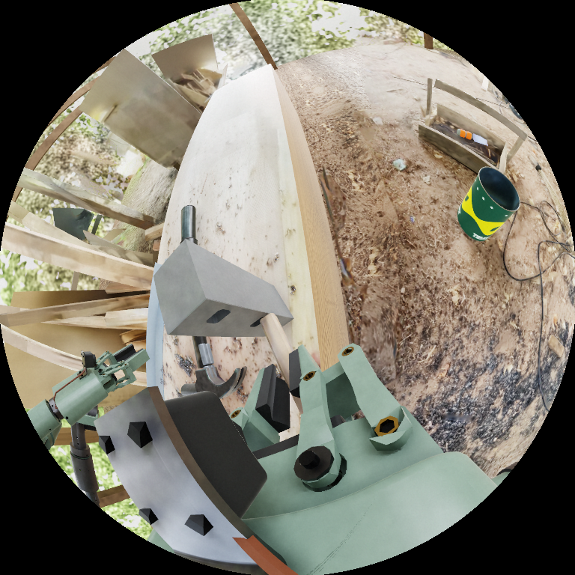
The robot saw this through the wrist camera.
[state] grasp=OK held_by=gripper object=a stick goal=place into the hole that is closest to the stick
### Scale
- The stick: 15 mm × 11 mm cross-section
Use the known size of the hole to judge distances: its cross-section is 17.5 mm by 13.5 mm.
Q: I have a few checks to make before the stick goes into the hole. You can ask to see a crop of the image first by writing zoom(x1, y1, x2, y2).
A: zoom(210, 280, 310, 380)
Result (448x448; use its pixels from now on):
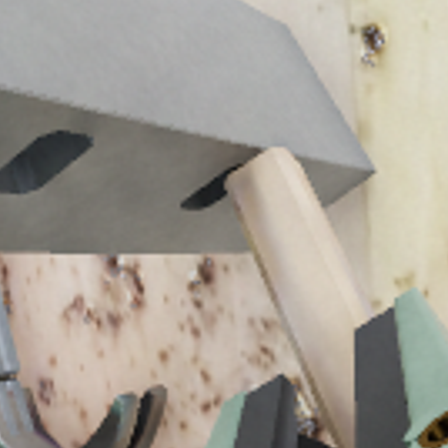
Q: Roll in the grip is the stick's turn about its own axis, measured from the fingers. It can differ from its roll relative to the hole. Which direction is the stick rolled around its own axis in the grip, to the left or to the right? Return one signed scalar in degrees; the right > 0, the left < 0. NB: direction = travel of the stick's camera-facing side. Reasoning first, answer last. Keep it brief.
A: Across its leading end, its midline runs from (233, 193) to (291, 155)
Square in the fingers, that would run from (233, 193) to (291, 155)
So it's rolled about 0°
=> 0
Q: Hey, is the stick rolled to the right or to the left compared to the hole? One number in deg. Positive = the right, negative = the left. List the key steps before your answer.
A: Across its leading end, its midline runs from (233, 193) to (291, 155)
Matched to the hole, that would run from (236, 196) to (288, 152)
So it's rolled about 9° to the right
=> 9
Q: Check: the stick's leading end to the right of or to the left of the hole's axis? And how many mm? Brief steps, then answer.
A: Leading end at (262, 174), hole at (219, 187)
Gap along the axis ≈ 3.3 mm
Pushed straight in, it lands at (254, 161)
Its miss has a component of 43.3 px to the right
Scale that way ≈ 4.69 px/mm
Offset = 43.3 / 4.69 = 9.2 mm
=> Right, 9.2 mm
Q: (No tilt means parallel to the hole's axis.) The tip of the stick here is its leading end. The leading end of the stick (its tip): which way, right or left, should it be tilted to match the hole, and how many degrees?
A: Left, 5°
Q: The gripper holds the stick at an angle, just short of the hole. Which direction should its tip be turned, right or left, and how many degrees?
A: Left, 5 degrees
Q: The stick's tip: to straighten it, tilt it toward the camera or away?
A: Toward, by 23°.
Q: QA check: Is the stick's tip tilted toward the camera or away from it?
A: The tip is tilted 23° away from the camera.
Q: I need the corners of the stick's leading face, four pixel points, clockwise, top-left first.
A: (219, 181), (279, 142), (303, 167), (246, 205)
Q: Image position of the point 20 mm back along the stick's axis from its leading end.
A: (294, 245)
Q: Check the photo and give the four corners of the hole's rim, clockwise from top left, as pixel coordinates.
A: (173, 208), (235, 162), (264, 167), (205, 210)
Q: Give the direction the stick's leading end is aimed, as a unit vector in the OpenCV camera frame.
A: [-0.37, -0.59, 0.72]
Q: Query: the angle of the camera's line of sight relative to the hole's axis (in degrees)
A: 72°
